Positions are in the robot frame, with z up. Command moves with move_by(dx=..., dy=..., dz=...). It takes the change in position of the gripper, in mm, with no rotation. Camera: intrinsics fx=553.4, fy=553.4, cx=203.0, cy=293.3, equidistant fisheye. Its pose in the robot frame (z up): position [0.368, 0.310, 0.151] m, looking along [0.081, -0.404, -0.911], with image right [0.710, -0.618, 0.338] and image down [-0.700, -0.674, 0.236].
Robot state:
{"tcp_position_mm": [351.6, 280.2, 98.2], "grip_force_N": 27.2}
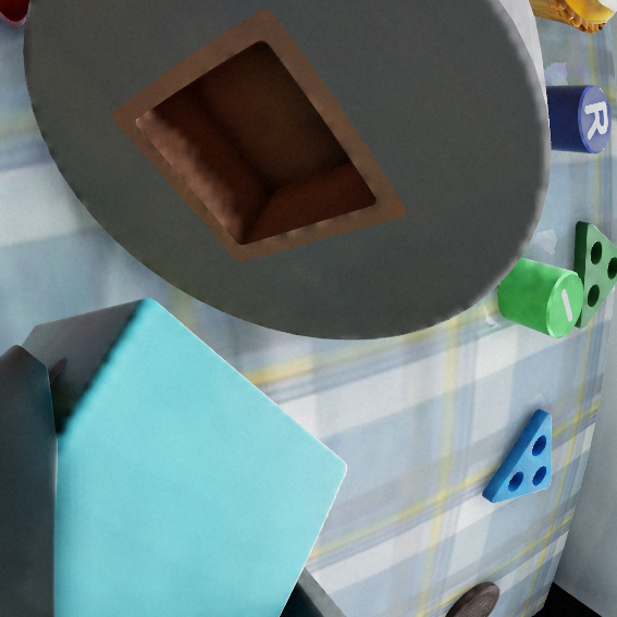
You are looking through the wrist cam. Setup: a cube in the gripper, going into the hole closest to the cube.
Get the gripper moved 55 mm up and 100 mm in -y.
move_by(dx=0.0, dy=-100.0, dz=55.0)
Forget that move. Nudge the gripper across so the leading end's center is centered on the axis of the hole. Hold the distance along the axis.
move_by(dx=-4.4, dy=4.9, dz=-7.2)
